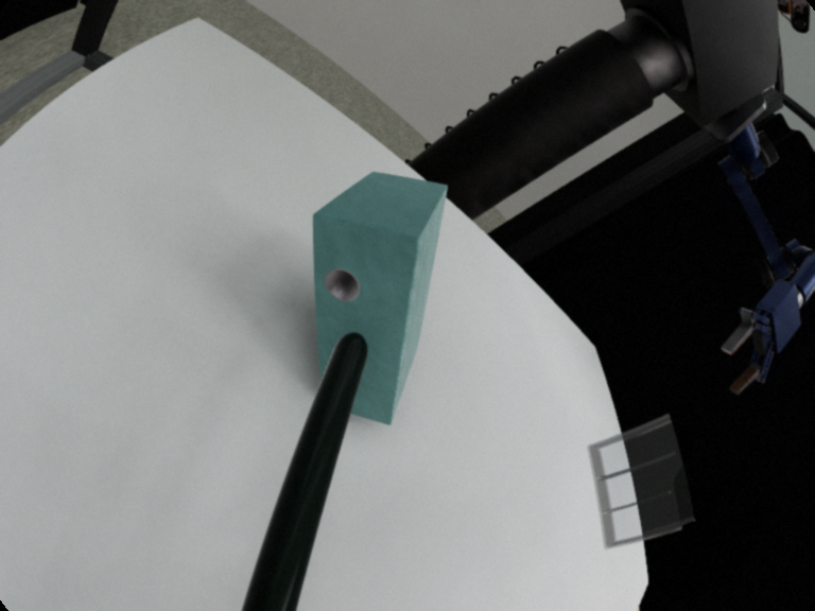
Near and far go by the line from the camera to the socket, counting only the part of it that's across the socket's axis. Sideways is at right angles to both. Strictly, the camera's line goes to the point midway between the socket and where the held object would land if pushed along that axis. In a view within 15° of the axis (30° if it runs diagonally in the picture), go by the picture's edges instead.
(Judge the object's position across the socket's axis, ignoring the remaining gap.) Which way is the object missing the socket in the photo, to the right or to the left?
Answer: It's missing it to the right.

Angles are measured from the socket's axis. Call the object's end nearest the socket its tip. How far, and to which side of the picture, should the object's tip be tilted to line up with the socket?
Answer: 7° to the right

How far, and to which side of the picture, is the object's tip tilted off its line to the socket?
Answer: 7° to the left

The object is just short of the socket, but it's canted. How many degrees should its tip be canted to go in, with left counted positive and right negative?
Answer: -7°

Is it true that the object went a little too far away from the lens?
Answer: Yes

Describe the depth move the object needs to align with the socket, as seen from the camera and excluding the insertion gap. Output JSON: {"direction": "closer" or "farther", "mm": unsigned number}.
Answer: {"direction": "closer", "mm": 1}

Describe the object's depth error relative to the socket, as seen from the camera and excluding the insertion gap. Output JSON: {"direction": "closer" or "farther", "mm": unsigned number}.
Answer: {"direction": "farther", "mm": 1}
